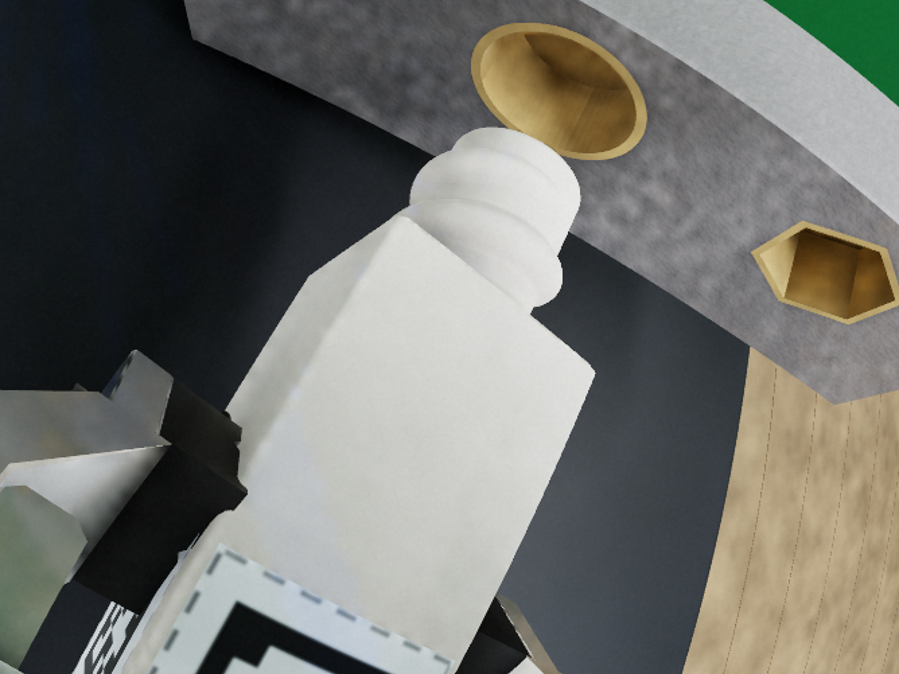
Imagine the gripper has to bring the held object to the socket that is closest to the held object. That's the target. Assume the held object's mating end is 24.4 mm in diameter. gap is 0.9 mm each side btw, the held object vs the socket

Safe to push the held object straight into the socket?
No. Tilt the held object's back end 4.9° to the far side, pivoting on its leading end. Then slide it straight in.
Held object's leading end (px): (516, 177)
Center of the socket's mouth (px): (556, 96)
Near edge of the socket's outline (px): (583, 45)
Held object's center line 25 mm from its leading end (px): (441, 316)
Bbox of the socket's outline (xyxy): [480, 31, 636, 153]
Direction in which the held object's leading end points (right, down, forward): [0.46, -0.82, 0.33]
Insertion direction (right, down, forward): [0.47, -0.85, 0.25]
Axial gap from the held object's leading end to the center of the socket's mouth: 16.9 mm
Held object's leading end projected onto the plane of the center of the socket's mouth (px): (557, 99)
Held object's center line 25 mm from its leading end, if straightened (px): (439, 321)
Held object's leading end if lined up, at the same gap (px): (514, 174)
